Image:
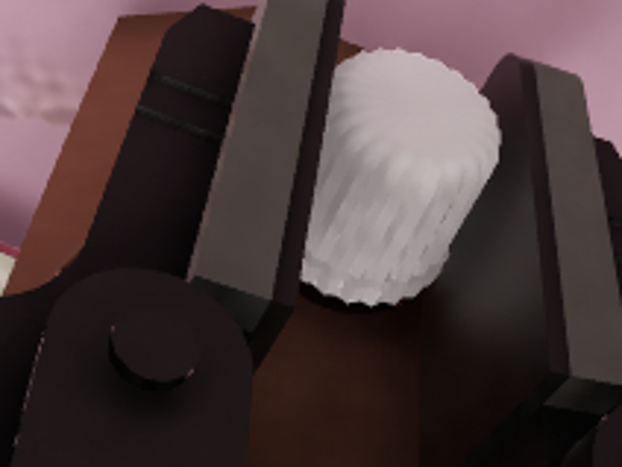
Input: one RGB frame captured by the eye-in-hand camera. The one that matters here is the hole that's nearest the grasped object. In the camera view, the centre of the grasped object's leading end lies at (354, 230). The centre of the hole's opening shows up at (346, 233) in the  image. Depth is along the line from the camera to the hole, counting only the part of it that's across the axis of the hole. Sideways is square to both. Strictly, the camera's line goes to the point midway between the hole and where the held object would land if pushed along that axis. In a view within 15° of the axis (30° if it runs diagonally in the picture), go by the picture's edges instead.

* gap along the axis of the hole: 0.9 cm
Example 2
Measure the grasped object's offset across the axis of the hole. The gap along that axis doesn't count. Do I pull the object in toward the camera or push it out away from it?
Push it out away from the camera, 5 mm.
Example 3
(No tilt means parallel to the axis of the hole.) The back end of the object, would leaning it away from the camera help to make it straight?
No
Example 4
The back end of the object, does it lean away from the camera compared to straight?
Yes
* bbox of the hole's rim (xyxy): [258, 159, 429, 314]
